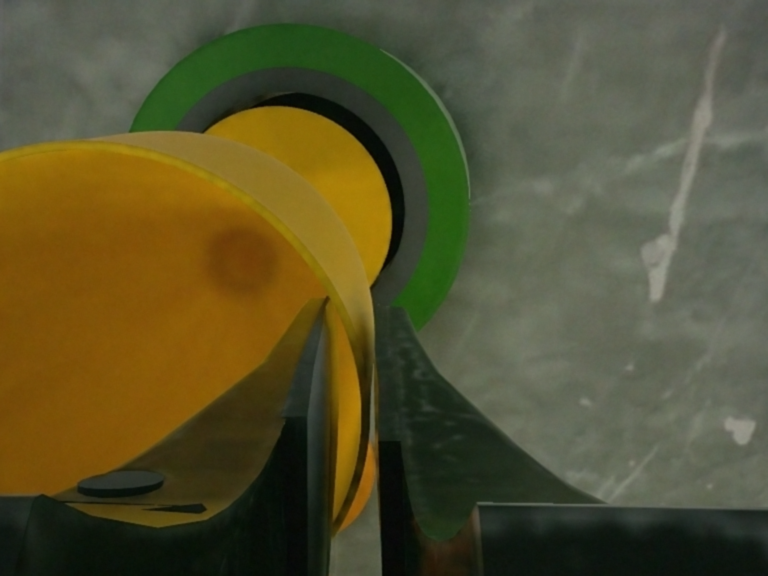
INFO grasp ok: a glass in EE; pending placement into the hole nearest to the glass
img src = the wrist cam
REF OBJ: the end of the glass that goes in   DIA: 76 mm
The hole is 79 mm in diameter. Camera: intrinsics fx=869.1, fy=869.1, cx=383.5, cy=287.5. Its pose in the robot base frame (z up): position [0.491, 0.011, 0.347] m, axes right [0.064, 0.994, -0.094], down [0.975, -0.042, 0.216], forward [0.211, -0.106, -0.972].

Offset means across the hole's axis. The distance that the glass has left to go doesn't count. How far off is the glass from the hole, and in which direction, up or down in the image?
3.0 mm down
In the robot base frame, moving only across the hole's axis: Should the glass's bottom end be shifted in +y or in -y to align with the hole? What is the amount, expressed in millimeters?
+y, 2.8 mm
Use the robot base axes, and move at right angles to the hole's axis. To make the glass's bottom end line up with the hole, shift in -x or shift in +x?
-x
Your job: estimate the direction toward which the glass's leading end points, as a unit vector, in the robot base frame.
[-0.04, -0.04, -1.00]
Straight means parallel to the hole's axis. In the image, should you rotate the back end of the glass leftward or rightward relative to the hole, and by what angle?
Leftward, 2°
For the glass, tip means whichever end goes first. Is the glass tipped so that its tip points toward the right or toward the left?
Its tip points toward the left.
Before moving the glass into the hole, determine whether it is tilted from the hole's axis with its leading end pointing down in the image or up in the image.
Up
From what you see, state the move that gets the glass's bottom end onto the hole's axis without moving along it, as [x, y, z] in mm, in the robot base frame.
[-2.8, 2.8, 0.0]
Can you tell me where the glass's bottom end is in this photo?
x=280, y=220
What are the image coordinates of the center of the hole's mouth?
x=289, y=210
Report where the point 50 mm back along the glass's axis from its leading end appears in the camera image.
x=250, y=251
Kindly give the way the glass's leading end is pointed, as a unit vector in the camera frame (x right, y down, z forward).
[0.05, -0.25, 0.97]
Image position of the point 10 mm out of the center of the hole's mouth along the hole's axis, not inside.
x=283, y=213
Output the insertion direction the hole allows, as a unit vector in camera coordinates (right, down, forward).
[0.09, -0.22, 0.97]
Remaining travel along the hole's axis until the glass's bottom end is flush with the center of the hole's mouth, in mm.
Hard to tell from nearly end-on: roughly 0 to 23 mm. A side view would settle it.
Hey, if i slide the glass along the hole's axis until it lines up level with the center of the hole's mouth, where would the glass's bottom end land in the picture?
x=282, y=218
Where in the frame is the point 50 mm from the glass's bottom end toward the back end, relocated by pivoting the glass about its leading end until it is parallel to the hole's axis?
x=243, y=244
